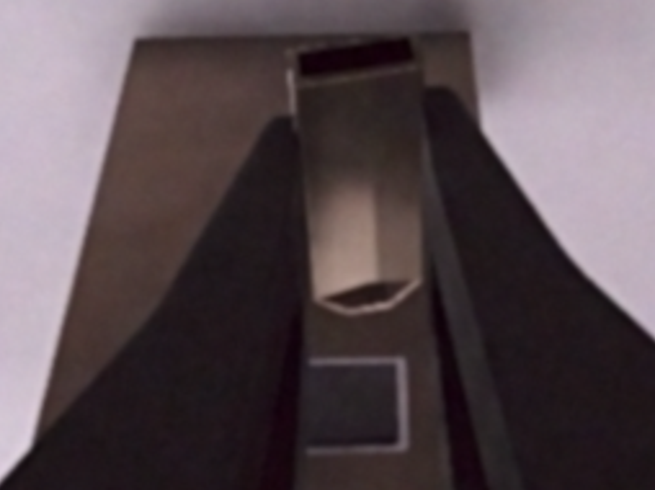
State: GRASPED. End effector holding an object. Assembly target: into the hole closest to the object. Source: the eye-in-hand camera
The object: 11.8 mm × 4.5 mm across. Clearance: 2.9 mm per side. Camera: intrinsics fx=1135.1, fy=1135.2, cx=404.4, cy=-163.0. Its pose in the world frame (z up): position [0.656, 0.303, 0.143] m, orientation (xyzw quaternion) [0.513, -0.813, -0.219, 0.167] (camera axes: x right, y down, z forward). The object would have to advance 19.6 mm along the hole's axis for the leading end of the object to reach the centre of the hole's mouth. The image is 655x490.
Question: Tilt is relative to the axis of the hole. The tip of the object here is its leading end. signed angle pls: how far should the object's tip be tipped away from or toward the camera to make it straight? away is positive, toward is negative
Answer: -4.9°
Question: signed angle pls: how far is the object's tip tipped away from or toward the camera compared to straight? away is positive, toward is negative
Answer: +4.9°
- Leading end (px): [366, 293]
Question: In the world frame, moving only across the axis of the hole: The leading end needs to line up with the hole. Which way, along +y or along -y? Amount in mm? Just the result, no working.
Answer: 5 mm +y
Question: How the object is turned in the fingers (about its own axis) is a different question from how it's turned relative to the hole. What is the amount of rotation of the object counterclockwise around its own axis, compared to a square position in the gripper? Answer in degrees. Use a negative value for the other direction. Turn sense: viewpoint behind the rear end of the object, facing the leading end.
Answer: 8.1
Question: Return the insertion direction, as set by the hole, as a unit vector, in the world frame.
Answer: [-0.91, 0.42, 0.00]
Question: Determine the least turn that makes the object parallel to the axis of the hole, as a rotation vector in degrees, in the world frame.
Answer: [2, 4, -1]
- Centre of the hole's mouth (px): [323, 404]
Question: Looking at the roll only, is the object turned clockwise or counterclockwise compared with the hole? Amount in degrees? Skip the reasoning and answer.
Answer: 9.4° counterclockwise
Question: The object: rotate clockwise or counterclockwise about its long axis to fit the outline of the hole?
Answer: Clockwise
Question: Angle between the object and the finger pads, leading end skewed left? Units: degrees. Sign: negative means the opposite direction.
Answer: -0.1
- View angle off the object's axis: 31.3°
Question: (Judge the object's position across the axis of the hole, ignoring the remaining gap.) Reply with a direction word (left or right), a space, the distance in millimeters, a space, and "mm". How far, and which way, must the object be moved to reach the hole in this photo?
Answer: left 5 mm
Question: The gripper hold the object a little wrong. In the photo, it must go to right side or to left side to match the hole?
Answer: Left side
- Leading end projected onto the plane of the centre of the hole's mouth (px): [369, 399]
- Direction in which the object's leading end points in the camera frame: [0.01, 0.80, 0.60]
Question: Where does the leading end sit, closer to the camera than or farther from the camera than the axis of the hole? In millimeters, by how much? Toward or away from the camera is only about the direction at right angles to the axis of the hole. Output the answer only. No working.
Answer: 0 mm
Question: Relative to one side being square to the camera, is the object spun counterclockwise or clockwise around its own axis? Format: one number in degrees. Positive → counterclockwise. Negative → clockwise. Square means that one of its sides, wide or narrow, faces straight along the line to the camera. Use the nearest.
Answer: 7.1
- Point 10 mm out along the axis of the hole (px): [320, 352]
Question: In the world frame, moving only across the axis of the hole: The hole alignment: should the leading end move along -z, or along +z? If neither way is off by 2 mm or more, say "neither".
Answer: neither
